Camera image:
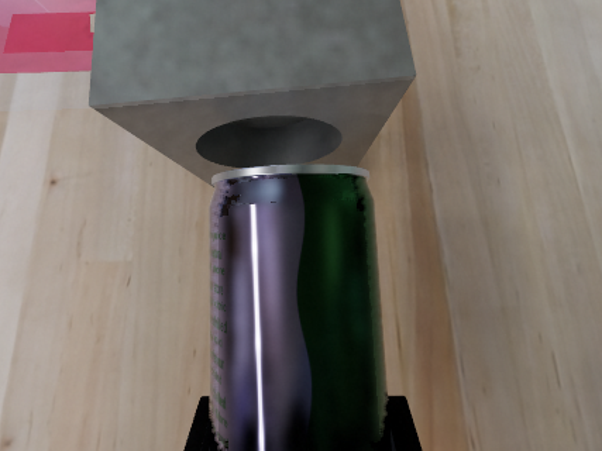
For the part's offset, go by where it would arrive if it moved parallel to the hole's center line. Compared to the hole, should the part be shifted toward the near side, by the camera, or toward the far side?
Toward the far side, 15.7 mm.
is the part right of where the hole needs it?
yes
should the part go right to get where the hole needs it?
no
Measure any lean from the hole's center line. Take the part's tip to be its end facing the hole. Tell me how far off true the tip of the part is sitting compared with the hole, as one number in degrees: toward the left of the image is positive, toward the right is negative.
-3°
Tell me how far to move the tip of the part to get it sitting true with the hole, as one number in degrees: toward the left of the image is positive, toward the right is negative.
3°
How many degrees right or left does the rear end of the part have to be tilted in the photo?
3° right.
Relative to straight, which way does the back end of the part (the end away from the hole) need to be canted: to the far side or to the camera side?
Camera side
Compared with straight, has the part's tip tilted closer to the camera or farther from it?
Closer to the camera.
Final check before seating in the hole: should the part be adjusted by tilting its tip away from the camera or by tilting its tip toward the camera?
It should be adjusted by tilting its tip 7° away from the camera.
